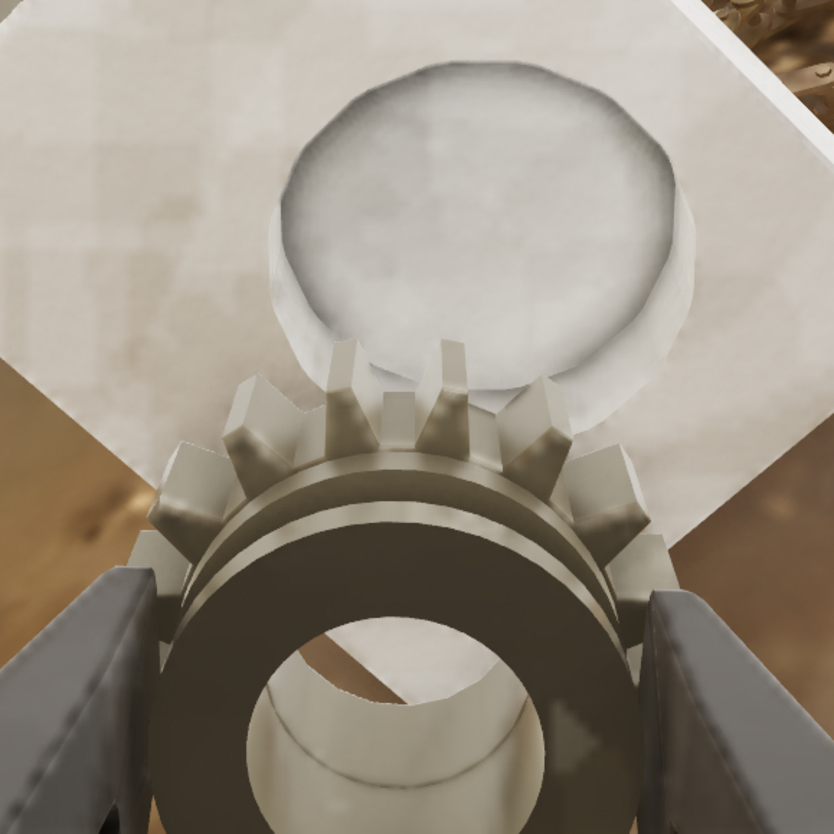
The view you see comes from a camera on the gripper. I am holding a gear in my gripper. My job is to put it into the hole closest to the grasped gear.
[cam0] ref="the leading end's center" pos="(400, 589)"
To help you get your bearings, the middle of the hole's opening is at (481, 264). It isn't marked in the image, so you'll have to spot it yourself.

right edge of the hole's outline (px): (697, 260)
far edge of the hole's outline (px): (484, 456)
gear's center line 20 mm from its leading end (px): (395, 738)
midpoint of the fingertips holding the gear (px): (398, 651)
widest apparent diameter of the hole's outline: 430 px
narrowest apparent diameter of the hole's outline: 394 px
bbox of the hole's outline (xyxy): [268, 60, 696, 454]
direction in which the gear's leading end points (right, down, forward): [0.03, -0.17, 0.99]
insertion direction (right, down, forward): [0.03, -0.30, 0.95]
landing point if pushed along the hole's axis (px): (405, 364)
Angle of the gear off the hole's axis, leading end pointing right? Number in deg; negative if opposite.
0
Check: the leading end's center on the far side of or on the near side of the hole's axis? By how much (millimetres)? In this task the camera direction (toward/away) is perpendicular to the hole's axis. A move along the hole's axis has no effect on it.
far side, 9.9 mm
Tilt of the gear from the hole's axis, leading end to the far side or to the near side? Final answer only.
far side
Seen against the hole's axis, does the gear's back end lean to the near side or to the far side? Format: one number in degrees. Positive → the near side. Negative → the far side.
+8
